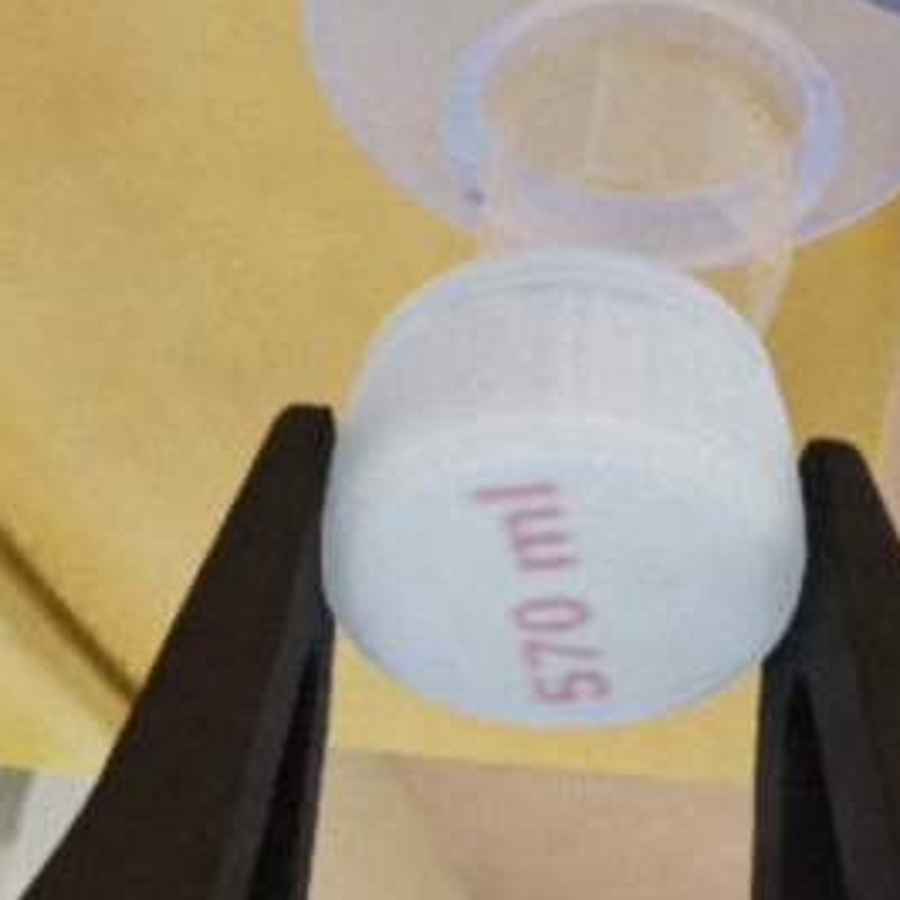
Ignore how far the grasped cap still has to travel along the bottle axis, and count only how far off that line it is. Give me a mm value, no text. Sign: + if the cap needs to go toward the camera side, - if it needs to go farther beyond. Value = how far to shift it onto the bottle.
-3
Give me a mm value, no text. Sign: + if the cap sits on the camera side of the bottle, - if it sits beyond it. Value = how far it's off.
3
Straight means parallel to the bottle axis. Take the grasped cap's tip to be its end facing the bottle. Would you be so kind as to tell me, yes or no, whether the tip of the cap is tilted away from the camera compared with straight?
Yes
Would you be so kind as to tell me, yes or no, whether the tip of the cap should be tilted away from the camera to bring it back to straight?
No
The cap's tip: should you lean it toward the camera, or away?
toward
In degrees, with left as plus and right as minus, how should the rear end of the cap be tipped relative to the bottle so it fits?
+5°
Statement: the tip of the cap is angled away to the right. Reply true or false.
false
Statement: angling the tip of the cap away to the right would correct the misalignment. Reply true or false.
true
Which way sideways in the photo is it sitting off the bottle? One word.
left
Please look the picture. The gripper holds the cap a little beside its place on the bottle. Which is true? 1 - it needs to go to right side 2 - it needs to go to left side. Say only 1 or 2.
1
